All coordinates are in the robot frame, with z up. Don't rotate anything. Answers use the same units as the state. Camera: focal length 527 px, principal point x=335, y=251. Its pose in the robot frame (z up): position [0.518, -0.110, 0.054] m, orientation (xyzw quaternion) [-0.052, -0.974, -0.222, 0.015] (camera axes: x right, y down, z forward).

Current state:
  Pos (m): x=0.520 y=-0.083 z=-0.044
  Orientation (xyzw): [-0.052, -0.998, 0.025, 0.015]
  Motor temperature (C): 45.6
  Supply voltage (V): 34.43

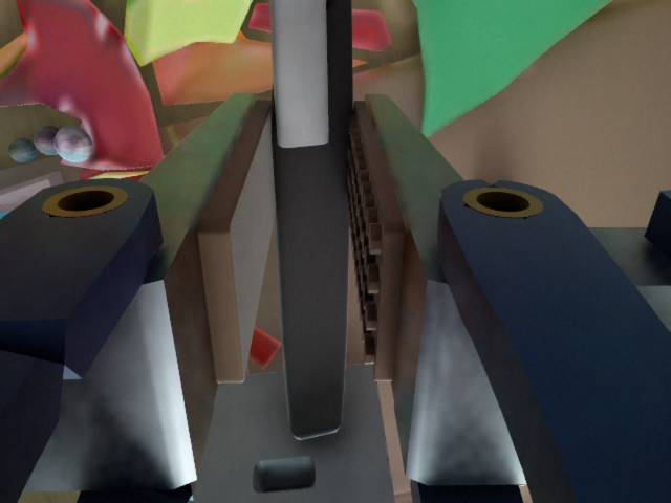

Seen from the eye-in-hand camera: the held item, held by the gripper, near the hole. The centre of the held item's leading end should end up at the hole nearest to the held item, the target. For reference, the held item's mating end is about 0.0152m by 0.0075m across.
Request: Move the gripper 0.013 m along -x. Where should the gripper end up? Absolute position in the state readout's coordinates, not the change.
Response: x=0.507 y=-0.083 z=-0.044
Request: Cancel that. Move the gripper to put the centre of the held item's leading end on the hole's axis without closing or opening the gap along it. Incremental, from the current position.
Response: x=0.009 y=0.002 z=0.011
